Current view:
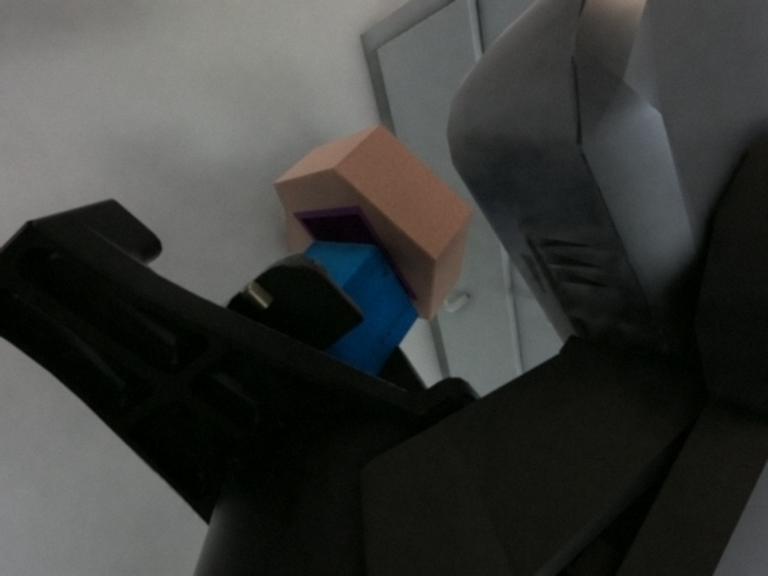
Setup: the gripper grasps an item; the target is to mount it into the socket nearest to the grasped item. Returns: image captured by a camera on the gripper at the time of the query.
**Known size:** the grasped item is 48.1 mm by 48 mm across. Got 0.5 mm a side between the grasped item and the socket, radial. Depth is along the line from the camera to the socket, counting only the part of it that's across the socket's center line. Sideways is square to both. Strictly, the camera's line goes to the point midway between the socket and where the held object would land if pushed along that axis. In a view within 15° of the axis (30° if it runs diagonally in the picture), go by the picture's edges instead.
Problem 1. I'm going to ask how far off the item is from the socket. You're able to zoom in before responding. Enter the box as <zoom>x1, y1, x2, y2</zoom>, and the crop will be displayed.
<zoom>250, 100, 520, 370</zoom>
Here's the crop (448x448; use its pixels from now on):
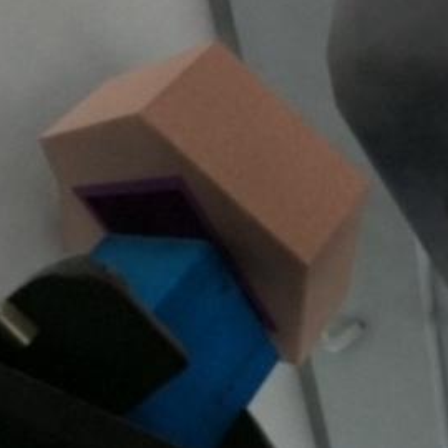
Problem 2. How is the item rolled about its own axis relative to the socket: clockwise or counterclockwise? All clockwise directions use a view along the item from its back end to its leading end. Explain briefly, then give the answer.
Across its leading end, its midline runs from [152, 235] to [227, 343]
Matched to the socket, that would run from [150, 235] to [230, 344]
So it's rolled about 3° clockwise
Final answer: Clockwise
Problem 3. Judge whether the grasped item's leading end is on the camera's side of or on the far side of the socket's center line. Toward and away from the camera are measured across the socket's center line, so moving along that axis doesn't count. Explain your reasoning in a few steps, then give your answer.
Leading end at [193, 293], socket at [172, 257]
Gap along the axis ≈ 3.1 mm
Pushed straight in, it lands at [199, 286]
Its miss has a component of 4.4 px away from the camera
Scale that way ≈ 1.36 px/mm
Offset = 4.4 / 1.36 = 3.2 mm
Final answer: Far side
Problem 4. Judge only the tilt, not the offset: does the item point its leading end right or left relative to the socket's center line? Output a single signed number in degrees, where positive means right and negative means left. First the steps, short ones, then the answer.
Leading end at [193, 293]
10 mm back along its center line: [174, 317]
If it were straight, that would be at [174, 317]
The difference has a component of 0.3 px right
At about 3.3 px/mm, that's 0.3 / 3.3 = 0.1 mm
Its back end leans asin(0.1 / 10) = 1° that way, so its leading end points left
Final answer: -1
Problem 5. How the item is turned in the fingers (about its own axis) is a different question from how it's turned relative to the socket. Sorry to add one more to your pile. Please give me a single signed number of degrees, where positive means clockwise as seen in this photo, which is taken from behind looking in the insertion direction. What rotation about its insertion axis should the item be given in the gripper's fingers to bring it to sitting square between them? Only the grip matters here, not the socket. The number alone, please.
-14
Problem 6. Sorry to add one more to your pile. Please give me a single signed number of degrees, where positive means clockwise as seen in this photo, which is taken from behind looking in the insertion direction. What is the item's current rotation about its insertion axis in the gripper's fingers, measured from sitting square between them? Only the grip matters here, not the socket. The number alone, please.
14
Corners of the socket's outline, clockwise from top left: [83, 196], [179, 189], [265, 322], [166, 305]
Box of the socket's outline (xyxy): [83, 189, 265, 322]
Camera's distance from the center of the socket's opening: 17.2 cm
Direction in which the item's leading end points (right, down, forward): [0.55, -0.72, 0.41]
